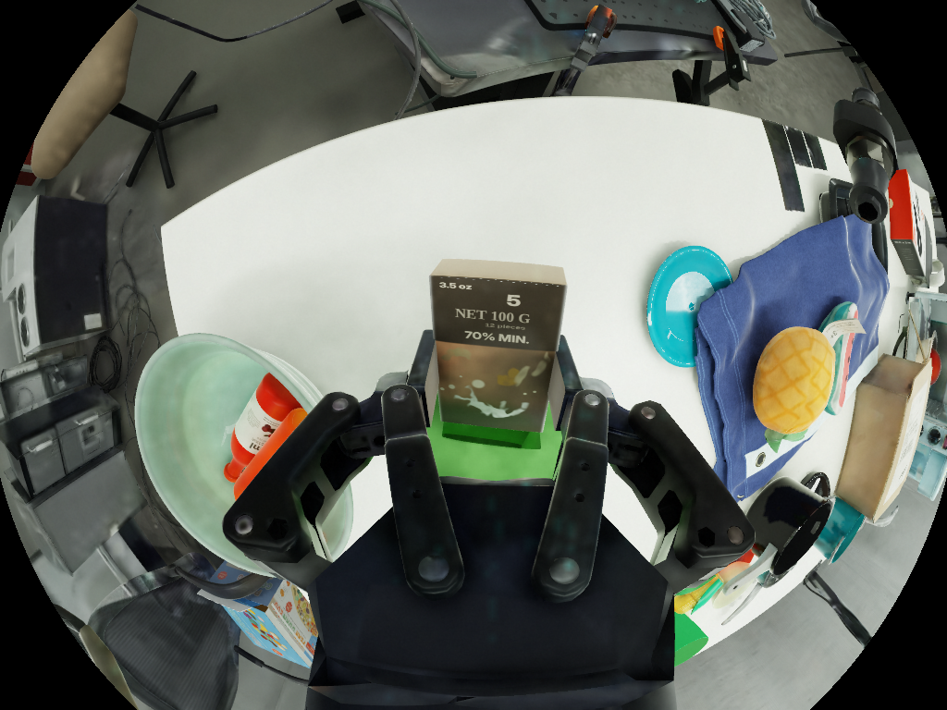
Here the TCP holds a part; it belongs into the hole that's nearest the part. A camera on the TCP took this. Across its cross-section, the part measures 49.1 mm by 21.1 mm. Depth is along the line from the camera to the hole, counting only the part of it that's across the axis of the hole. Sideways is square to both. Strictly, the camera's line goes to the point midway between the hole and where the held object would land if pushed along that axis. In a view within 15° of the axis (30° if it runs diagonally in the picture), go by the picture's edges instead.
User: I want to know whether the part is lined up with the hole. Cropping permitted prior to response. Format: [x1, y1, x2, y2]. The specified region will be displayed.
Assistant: [370, 220, 630, 480]
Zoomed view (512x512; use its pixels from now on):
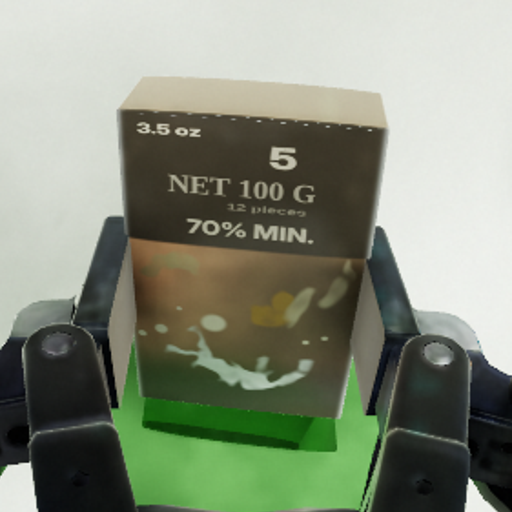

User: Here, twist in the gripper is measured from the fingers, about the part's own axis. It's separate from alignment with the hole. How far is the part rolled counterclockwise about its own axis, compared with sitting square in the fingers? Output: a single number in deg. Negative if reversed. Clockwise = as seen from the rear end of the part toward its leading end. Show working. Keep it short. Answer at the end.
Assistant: Across its leading end, its midline runs from (147, 369) to (341, 390)
Square in the fingers, that would run from (145, 378) to (340, 382)
So it's rolled about 7° clockwise
So: -7

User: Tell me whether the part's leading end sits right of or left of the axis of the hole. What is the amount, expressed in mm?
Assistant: 2.4 mm left

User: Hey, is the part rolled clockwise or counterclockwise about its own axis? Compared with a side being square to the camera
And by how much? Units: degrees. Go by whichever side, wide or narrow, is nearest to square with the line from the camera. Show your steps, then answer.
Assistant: Across its leading end, its midline runs from (147, 369) to (341, 390)
Square to the camera, that would run from (146, 375) to (340, 385)
So it's rolled about 5° clockwise
So: 5° clockwise

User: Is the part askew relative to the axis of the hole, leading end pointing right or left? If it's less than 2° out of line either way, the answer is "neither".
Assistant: right

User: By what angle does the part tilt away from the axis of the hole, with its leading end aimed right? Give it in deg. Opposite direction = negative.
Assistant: 13

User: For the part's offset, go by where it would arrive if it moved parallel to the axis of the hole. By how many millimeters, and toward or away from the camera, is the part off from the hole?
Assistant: 1.1 mm away from the camera.

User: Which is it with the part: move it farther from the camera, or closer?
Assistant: Move it closer to the camera, 1.1 mm.

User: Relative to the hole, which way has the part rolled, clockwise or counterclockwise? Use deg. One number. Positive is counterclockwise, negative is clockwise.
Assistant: -8

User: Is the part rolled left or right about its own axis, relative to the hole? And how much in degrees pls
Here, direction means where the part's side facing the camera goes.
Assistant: 8° left

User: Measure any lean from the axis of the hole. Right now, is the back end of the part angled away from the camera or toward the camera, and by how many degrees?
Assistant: Away from the camera, 5 degrees

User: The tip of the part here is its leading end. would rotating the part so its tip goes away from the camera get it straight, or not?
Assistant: yes

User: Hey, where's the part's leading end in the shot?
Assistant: (243, 381)

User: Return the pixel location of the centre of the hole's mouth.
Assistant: (242, 406)

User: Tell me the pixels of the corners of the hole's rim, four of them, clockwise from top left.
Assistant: (150, 357), (331, 384), (337, 455), (141, 430)

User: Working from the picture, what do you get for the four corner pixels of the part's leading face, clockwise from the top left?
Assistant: (156, 343), (341, 363), (340, 421), (138, 398)

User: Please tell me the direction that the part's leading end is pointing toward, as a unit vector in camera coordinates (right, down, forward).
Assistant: [0.00, 0.82, 0.58]

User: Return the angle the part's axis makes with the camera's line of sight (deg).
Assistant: 45

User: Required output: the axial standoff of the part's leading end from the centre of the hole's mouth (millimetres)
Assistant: 8.9

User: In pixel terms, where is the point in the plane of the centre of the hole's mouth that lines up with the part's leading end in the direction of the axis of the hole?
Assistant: (235, 400)

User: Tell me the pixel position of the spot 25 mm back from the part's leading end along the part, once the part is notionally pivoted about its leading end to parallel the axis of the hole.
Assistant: (269, 316)
